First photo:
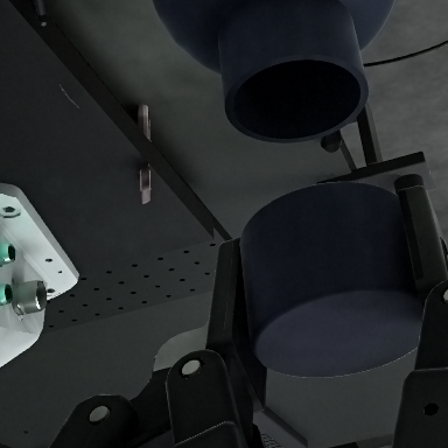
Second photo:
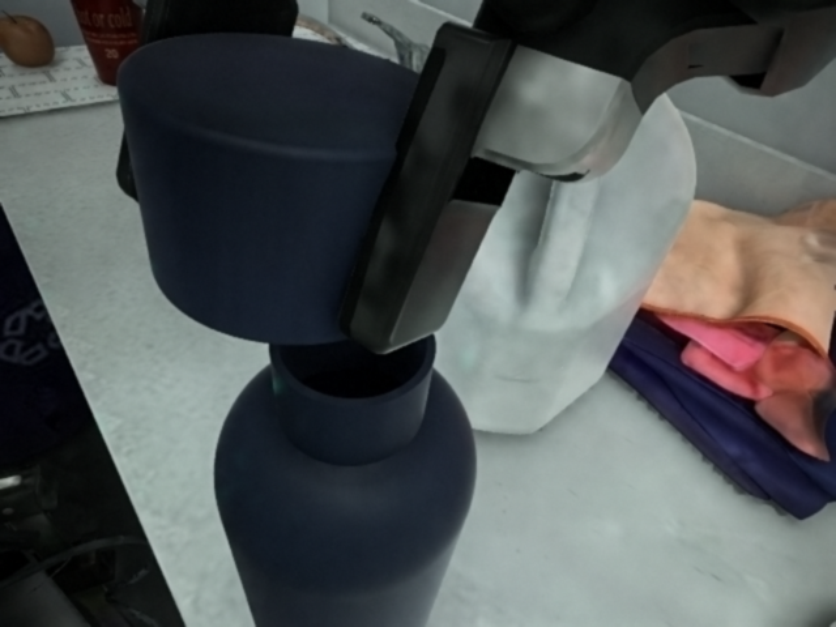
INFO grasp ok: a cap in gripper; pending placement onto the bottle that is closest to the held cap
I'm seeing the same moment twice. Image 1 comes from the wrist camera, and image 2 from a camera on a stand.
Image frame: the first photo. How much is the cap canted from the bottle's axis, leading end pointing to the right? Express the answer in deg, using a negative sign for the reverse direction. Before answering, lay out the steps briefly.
Leading end at (325, 231)
20 mm back along its center line: (339, 305)
If it were straight, that would be at (339, 308)
The difference has a component of 1.1 px to the right
At about 4.36 px/mm, that's 1.1 / 4.36 = 0.3 mm
Its tail end leans asin(0.3 / 20) = 1° that way, so its leading end points to the left
Answer: -1
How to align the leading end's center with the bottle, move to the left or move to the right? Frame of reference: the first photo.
left
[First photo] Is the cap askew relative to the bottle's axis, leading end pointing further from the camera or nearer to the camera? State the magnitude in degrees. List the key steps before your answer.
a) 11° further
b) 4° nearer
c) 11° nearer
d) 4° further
If it were straight, the cap would be seen about 62° from end-on
It's seen about 58° from end-on
Its tail end leans 62 - 58 = 4° nearer to the camera, so its leading end points further from the camera
Answer: d
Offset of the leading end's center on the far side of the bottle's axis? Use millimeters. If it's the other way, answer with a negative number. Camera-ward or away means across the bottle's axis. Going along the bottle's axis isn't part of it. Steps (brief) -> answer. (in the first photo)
The first photo: leading end at (325, 231), bottle at (297, 101)
The second photo: leading end at (295, 257), bottle at (354, 339)
Let g be the gap along the axis, d the offset away from the first photo's camera, and s the offset to the right in the first photo
s ≈ 1.7 mm
In the first photo it looks 32.5 mm out along the axis: 0.8 g + 0.6 d = 32.5
In the second photo it looks 13.1 mm out along the axis: 0.69 g - 0.46 d - 0.55 s = 13.1
Solving: g = 29.9 mm, d = 14.3 mm
Answer: 14.3
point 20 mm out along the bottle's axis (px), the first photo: (308, 168)
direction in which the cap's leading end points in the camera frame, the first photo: [-0.16, -0.74, 0.65]
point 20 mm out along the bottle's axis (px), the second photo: (357, 267)
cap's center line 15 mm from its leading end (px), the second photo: (298, 173)
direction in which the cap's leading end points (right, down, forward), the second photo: [-0.18, 0.75, 0.64]
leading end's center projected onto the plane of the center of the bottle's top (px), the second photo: (303, 375)
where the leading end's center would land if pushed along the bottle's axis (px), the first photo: (309, 132)
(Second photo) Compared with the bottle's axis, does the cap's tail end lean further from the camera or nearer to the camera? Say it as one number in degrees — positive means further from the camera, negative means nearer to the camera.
2
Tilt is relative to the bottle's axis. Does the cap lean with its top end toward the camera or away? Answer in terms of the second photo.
away
